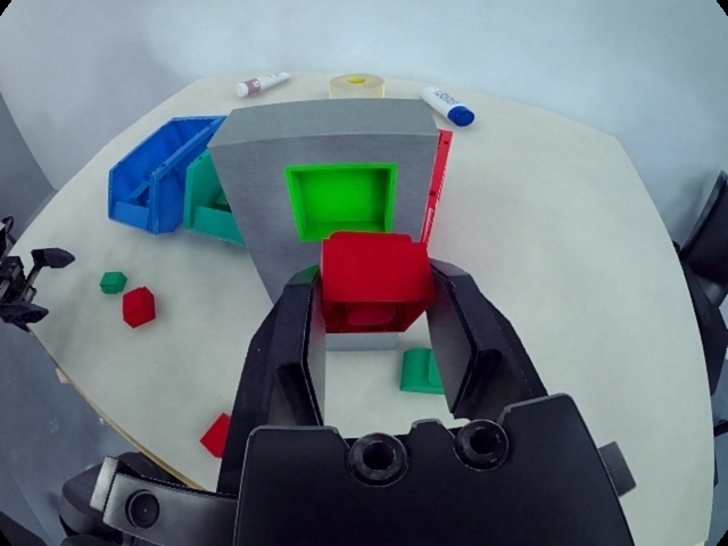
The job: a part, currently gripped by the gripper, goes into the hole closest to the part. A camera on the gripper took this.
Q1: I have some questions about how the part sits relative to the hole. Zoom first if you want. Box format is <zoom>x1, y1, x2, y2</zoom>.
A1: <zoom>190, 100, 480, 390</zoom>
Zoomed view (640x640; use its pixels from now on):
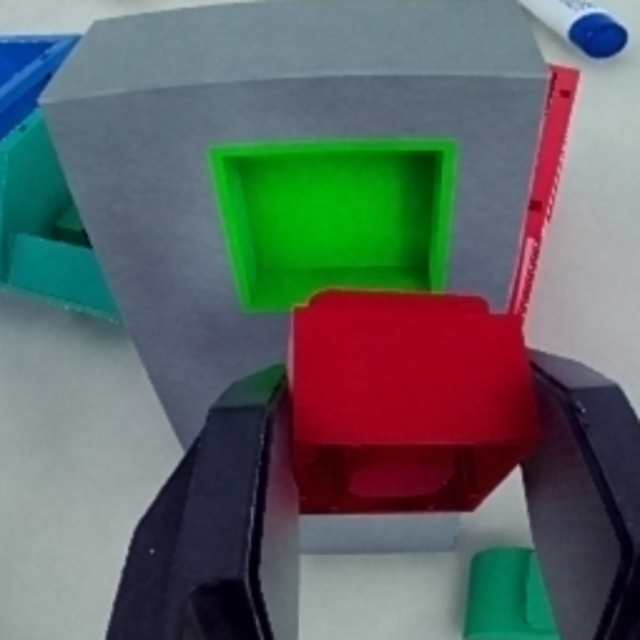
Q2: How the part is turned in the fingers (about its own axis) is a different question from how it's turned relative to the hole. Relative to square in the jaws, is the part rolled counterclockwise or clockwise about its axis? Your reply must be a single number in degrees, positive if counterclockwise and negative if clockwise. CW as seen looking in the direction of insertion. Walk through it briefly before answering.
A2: Across its leading end, its midline runs from [302, 336] to [469, 341]
Square in the fingers, that would run from [302, 343] to [472, 334]
So it's rolled about 10° clockwise
Answer: -10
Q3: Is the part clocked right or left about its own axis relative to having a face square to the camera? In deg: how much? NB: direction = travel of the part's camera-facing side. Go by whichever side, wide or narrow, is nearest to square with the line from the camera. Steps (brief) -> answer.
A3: Across its leading end, its midline runs from [302, 336] to [469, 341]
Square to the camera, that would run from [303, 346] to [473, 332]
So it's rolled about 12° right
Answer: 12° right
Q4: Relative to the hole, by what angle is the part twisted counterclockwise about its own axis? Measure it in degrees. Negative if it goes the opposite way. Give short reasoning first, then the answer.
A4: Across its leading end, its midline runs from [302, 336] to [469, 341]
Matched to the hole, that would run from [302, 343] to [472, 334]
So it's rolled about 9° clockwise
Answer: -9
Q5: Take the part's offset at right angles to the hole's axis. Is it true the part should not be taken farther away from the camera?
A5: No
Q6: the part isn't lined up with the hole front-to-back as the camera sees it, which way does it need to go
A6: back, away from the camera
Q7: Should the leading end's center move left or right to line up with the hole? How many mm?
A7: 8.5 mm left
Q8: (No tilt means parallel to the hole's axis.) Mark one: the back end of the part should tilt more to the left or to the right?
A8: left
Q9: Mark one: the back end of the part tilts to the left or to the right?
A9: right
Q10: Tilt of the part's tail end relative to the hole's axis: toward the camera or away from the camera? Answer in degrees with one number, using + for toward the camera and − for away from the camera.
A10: -9
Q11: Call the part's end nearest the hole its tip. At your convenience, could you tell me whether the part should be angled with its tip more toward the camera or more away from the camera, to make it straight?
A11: Away
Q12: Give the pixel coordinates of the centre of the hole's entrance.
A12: [336, 234]
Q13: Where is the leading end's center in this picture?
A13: [388, 339]
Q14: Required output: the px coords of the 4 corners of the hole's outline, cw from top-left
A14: [221, 156], [443, 150], [432, 300], [252, 304]
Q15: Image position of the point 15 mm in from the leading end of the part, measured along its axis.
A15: [395, 428]
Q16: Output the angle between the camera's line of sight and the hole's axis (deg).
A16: 42
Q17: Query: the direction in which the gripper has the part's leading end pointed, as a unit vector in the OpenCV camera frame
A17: [-0.06, -0.89, 0.46]
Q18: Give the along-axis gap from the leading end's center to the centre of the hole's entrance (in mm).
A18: 25.3
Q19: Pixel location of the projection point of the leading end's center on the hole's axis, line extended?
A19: [333, 343]
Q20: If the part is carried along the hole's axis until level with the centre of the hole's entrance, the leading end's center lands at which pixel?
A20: [384, 230]
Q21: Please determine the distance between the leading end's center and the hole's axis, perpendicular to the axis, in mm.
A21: 8.6
